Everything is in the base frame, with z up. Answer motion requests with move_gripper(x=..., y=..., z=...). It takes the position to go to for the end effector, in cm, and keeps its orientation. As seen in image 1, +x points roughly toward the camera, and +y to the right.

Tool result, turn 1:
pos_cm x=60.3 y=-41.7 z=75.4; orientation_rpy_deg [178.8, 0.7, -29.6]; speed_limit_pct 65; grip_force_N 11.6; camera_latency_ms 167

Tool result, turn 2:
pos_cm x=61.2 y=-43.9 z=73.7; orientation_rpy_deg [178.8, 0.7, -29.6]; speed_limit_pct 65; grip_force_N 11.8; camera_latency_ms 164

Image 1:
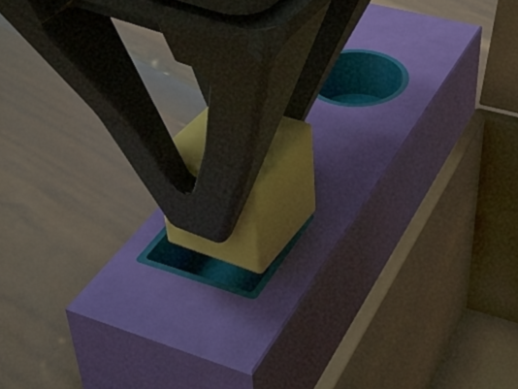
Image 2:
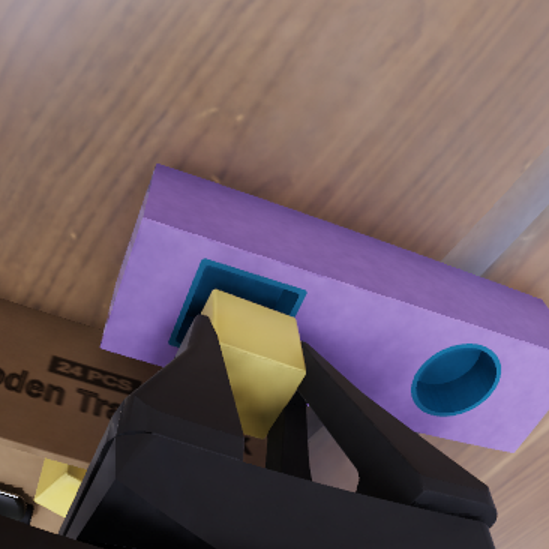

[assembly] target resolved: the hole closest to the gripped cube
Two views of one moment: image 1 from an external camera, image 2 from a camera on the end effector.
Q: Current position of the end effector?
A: x=61.2 y=-43.9 z=73.7
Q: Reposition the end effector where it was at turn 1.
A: move_gripper(x=60.3, y=-41.7, z=75.4)
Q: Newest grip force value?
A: 11.8 N
